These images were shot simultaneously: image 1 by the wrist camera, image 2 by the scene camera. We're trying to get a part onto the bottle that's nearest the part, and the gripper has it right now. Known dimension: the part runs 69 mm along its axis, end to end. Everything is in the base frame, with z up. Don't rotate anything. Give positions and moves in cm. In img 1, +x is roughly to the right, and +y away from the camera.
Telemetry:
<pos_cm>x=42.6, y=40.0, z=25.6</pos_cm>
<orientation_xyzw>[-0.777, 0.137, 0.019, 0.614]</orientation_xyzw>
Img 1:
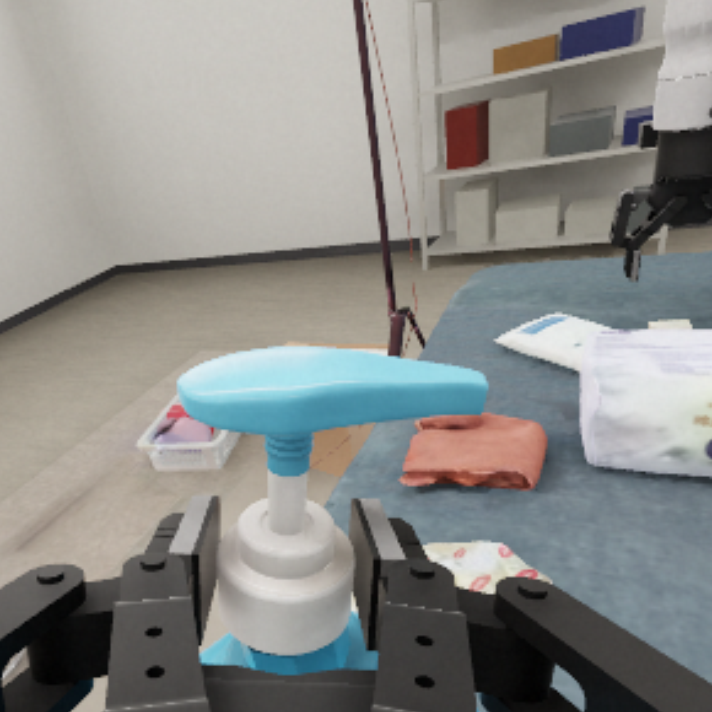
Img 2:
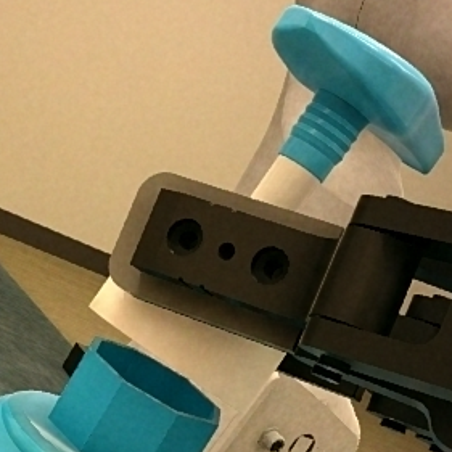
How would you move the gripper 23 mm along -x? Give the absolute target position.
x=40.3, y=40.0, z=25.6
